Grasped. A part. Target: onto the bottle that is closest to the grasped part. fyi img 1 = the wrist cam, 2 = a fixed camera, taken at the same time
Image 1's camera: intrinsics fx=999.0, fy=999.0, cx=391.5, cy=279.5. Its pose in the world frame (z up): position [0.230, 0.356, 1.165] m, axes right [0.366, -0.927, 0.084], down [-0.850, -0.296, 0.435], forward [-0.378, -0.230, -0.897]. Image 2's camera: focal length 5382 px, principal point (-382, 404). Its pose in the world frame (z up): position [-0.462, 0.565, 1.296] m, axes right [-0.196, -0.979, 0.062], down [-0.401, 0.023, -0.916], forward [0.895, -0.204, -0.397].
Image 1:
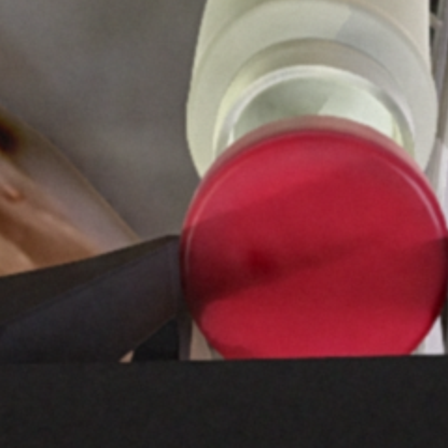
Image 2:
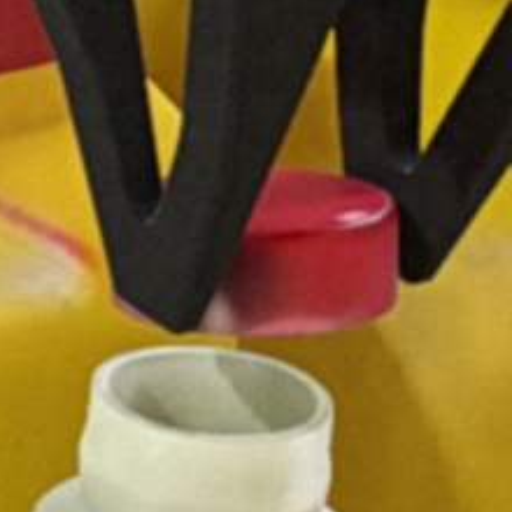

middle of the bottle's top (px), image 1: (315, 165)
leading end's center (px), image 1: (316, 242)
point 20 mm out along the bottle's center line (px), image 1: (317, 211)
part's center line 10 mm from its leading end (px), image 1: (316, 261)
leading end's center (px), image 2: (254, 298)
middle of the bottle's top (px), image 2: (212, 391)
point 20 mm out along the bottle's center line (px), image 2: (228, 255)
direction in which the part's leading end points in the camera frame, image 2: [0.03, 0.96, 0.29]
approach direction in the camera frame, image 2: [-0.06, 0.92, 0.40]
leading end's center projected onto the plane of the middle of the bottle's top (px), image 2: (241, 409)
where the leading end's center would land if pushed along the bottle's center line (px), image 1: (314, 202)
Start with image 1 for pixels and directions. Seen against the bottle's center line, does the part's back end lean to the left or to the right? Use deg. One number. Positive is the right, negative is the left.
-1
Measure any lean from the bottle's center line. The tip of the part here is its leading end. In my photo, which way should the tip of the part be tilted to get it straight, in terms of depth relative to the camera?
Toward the camera
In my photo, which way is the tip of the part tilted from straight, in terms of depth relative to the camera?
Away from the camera
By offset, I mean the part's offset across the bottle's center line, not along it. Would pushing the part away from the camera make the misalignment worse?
Yes
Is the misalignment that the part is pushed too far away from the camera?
Yes
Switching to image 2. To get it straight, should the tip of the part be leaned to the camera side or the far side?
Lean it 6° to the far side.
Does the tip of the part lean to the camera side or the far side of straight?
It leans to the camera side, by 6°.
